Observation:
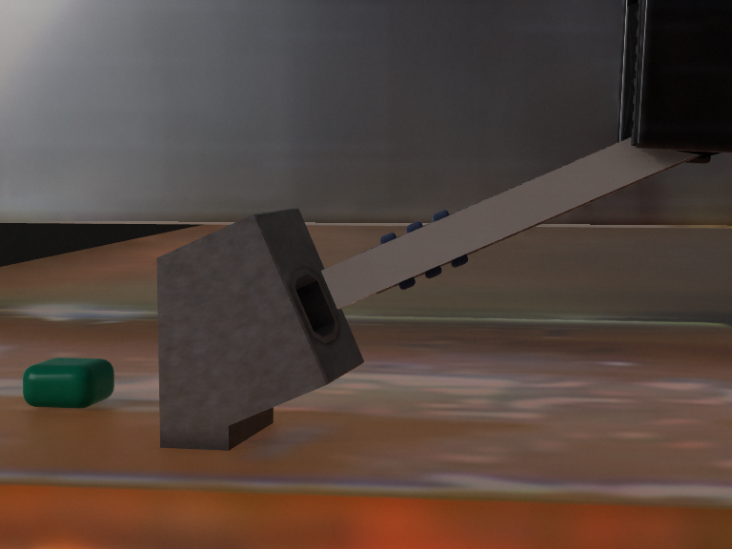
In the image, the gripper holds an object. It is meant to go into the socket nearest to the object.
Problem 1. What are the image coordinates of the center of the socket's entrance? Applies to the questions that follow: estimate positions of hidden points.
(315, 305)

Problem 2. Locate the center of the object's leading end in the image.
(330, 290)

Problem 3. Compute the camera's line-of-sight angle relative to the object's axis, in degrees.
89

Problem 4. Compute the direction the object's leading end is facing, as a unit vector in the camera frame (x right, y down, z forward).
[-0.92, 0.39, 0.00]

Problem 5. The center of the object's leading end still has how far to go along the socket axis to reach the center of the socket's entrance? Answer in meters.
0.0050 m

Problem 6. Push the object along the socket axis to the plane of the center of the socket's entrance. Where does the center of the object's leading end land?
(312, 298)

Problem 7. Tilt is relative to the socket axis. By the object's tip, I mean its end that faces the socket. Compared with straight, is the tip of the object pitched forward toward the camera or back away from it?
The tip is pitched forward toward the camera.

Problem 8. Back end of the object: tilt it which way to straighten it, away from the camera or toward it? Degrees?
Toward the camera, 14°

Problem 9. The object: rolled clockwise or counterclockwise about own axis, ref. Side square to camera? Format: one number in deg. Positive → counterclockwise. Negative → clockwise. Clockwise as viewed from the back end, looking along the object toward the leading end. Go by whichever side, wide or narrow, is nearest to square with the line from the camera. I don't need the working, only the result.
-2

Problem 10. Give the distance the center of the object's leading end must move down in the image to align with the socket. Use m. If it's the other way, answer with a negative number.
0.0019

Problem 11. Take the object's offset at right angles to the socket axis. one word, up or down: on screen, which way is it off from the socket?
up
